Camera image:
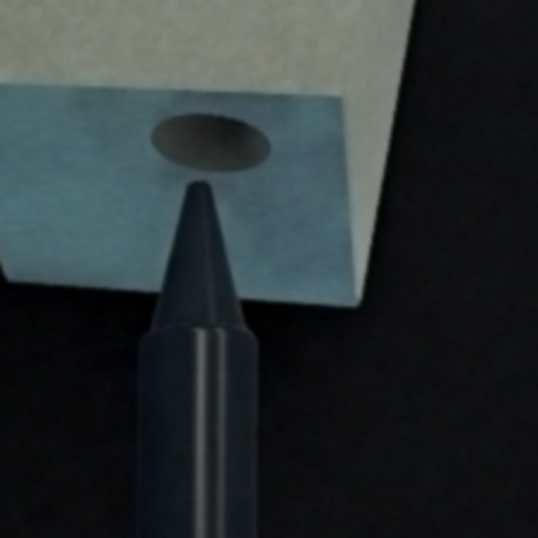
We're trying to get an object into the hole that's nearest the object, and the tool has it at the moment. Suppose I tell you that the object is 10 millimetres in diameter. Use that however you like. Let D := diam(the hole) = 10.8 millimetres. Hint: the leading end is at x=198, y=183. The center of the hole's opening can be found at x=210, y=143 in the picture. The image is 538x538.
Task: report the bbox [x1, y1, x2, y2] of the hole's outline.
[150, 113, 270, 172]
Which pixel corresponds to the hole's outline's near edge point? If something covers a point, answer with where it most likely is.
x=216, y=114
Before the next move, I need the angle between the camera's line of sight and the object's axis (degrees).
69.9
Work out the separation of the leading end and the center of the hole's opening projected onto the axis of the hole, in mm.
7.2
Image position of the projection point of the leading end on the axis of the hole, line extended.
x=196, y=215
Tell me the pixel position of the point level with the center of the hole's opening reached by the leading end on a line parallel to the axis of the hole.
x=213, y=109
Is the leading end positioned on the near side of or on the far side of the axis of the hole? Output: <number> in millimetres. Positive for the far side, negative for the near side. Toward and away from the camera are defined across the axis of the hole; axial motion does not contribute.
-6.3
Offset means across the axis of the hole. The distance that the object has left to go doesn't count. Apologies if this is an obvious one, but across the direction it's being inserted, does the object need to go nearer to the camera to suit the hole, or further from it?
further
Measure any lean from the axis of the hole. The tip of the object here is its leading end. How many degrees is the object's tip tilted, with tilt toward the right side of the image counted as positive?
-10.2°
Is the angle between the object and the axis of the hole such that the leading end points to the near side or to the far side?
Near side
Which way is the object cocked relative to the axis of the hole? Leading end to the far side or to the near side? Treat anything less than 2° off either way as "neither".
Near side
